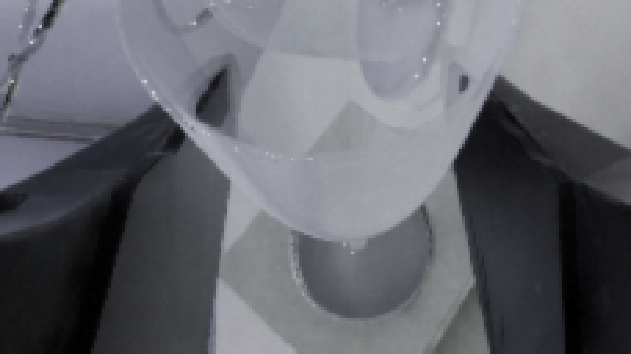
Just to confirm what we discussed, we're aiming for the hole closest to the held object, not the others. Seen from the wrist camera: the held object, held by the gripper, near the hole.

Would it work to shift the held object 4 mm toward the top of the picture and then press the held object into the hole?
Not yet. Tilt the held object's tail end 5° left and 2° toward the top of the picture, pivoting on its leading end. Then make that move, and slide it straight in.
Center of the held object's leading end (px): [359, 243]
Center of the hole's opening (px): [360, 236]
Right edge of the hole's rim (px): [432, 235]
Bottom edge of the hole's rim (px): [360, 319]
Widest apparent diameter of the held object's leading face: 153 px
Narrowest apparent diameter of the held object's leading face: 141 px
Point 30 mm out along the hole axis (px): [351, 218]
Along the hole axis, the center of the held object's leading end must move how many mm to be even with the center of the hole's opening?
Can't tell exactly when looking along the axis: roughly 0 to 10 mm. A look from the side would settle it.
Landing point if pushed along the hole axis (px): [360, 246]
